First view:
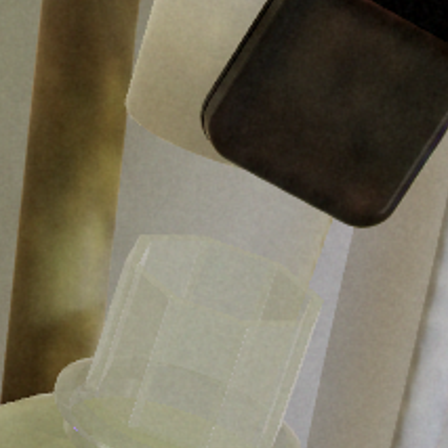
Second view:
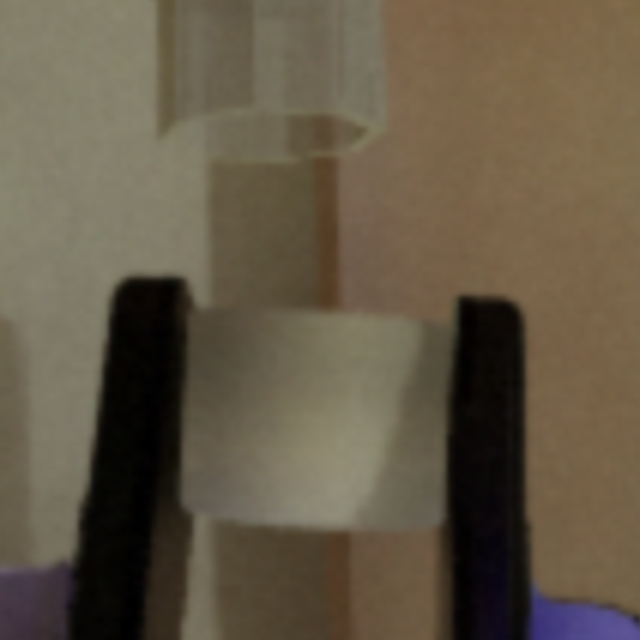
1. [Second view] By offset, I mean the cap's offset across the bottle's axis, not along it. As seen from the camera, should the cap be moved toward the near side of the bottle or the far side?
near

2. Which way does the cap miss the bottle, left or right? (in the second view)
right

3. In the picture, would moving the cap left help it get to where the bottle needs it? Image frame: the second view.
Yes

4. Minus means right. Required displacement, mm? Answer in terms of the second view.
5 mm

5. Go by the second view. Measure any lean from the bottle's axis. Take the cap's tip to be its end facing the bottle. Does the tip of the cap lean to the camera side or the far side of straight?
It leans to the camera side, by 2°.

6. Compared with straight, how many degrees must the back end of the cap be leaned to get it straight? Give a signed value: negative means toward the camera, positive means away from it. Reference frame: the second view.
-2°

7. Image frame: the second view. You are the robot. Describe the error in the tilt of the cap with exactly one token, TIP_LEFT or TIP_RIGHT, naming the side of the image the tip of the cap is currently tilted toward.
TIP_RIGHT

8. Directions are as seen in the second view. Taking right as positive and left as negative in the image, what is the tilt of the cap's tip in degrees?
5°

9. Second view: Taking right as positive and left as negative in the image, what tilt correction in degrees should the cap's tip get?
-5°
